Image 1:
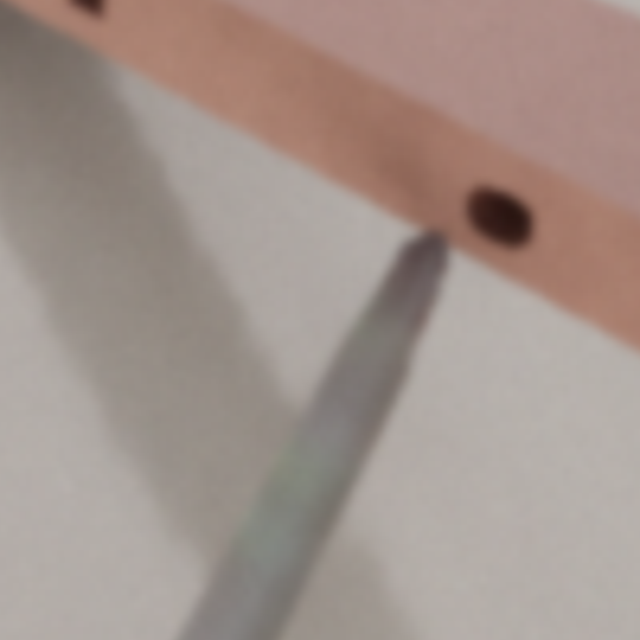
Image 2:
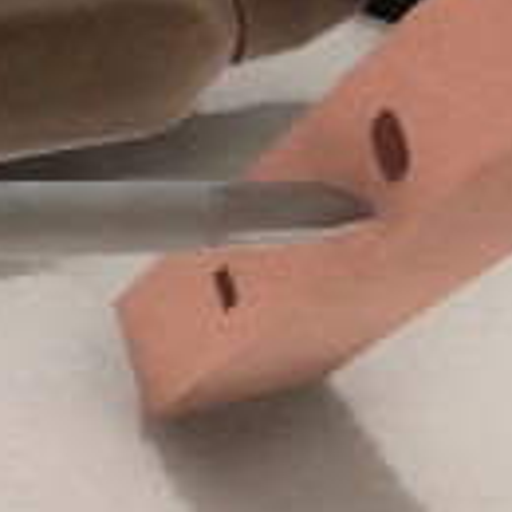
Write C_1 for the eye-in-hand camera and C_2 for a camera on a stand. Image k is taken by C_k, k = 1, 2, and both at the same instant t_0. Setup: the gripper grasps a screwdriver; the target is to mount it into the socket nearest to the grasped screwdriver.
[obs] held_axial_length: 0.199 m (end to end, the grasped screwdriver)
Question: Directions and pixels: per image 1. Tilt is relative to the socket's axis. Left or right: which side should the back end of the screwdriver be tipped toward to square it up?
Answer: Left

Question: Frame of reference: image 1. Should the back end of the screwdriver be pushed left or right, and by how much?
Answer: Left, 4.8°

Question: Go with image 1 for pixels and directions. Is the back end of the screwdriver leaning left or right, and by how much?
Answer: Right, 4.8°

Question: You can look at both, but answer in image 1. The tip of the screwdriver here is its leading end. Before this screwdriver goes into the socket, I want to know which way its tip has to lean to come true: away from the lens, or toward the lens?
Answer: Toward the lens

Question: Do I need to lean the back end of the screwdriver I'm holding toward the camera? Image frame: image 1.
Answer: No.

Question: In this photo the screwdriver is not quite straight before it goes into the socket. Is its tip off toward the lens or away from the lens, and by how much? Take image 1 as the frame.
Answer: Away from the lens, 9.4°

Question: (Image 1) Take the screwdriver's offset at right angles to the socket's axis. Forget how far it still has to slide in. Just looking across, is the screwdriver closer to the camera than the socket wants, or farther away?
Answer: farther away

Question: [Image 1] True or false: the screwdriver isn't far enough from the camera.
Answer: False

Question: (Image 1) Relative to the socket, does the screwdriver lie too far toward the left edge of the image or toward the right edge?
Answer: It lies too far toward the left edge.

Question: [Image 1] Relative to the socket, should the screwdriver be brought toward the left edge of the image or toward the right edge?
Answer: It should be brought toward the right edge.

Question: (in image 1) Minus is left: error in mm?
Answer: -3 mm
